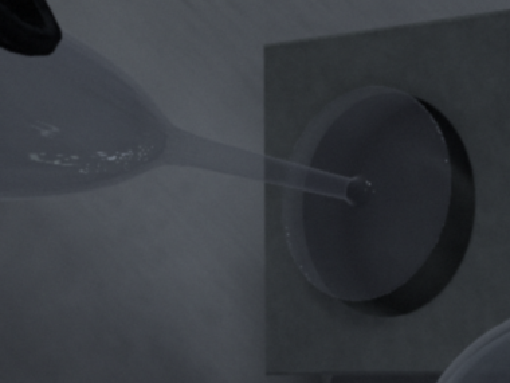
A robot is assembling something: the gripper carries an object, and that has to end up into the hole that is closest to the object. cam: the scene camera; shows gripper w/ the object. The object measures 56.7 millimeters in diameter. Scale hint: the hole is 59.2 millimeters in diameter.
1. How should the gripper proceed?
Swing the object's tail end 6 deg toward the bottom of the picture, pivoting on its leading end. Move the object 3 mm toward the bottom of the picture and 3 mm toward the viewer. Then guide it straight in.

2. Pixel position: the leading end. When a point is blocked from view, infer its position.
(365, 193)

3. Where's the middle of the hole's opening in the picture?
(386, 204)

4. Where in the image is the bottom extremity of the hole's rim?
(376, 316)

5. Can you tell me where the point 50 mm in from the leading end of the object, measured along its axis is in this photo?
(237, 162)

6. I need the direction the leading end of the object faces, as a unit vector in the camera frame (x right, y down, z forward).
[0.64, 0.15, 0.76]

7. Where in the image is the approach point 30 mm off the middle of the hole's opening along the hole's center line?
(310, 198)

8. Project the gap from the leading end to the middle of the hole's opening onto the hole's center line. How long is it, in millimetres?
5 mm

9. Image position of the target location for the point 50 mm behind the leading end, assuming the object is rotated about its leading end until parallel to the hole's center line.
(233, 181)

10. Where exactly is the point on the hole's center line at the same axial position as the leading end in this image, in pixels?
(372, 203)

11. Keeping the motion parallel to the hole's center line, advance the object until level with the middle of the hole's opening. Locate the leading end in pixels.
(379, 194)
